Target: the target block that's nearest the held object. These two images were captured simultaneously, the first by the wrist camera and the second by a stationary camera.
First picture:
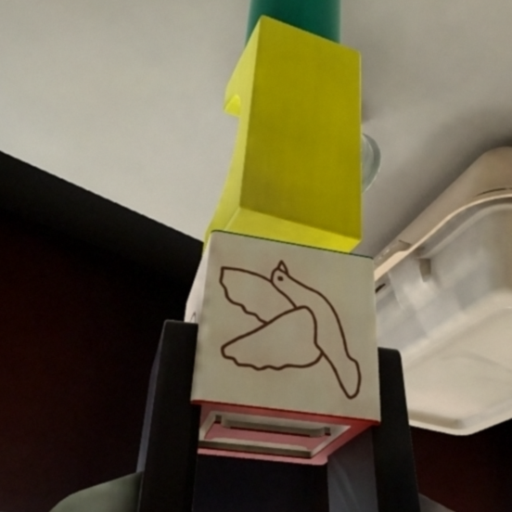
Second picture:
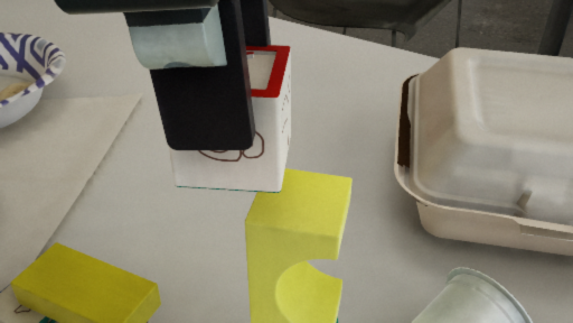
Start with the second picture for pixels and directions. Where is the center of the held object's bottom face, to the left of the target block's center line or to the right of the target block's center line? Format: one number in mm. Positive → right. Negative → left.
-19.7

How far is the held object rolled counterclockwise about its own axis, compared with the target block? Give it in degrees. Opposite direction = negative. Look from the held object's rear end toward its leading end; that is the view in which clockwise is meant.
+7.3

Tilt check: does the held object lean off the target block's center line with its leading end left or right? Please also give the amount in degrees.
1.0 deg right

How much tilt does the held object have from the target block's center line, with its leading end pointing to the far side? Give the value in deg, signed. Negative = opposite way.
-0.6

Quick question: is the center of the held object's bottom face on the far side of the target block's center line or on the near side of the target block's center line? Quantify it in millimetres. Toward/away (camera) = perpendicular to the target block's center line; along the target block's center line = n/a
2.2 mm to the near side

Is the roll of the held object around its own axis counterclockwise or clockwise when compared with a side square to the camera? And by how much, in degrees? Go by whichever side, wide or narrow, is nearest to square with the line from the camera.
12.7 deg clockwise
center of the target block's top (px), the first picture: (278, 254)
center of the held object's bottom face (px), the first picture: (274, 281)
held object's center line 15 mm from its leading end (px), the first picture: (270, 354)
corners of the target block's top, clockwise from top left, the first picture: (239, 207), (364, 240), (309, 293), (199, 267)
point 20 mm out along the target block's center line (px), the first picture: (272, 334)
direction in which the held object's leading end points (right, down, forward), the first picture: [0.02, -0.84, 0.54]
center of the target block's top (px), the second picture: (300, 197)
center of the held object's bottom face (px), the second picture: (236, 158)
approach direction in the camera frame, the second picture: [-0.01, 0.80, 0.59]
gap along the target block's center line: 17.3 mm
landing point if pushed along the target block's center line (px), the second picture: (238, 203)
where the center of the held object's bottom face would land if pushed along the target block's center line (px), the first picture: (279, 207)

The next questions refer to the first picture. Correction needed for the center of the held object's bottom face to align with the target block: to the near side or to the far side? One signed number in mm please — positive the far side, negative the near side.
+19.8

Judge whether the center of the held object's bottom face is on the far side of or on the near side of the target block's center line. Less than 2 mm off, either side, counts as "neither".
near side
